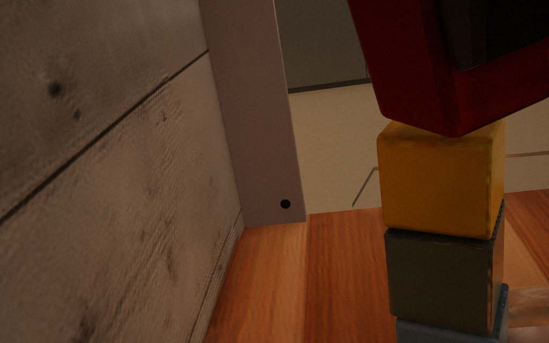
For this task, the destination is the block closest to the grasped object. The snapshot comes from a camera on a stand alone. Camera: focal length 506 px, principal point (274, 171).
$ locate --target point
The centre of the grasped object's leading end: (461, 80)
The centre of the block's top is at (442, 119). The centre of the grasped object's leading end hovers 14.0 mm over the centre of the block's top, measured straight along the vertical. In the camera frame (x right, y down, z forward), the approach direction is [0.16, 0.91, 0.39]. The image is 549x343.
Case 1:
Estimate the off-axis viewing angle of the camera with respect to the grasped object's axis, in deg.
54

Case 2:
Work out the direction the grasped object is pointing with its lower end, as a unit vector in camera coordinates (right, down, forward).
[0.36, 0.69, 0.63]

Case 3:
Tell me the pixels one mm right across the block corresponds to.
3.8

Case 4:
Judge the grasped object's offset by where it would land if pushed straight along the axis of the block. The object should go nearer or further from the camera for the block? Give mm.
Further, 12.2 mm.

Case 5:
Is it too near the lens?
Yes

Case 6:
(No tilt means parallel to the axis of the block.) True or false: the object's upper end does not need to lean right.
false

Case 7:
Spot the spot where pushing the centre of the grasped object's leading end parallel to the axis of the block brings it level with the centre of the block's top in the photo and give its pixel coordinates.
(462, 134)

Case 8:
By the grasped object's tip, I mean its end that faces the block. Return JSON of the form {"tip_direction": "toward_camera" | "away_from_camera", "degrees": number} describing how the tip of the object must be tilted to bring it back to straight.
{"tip_direction": "toward_camera", "degrees": 21}

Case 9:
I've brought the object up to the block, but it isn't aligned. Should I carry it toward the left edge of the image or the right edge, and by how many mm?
The left edge, 5.0 mm

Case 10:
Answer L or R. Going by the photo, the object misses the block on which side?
R

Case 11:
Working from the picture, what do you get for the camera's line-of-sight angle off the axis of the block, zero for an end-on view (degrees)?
71
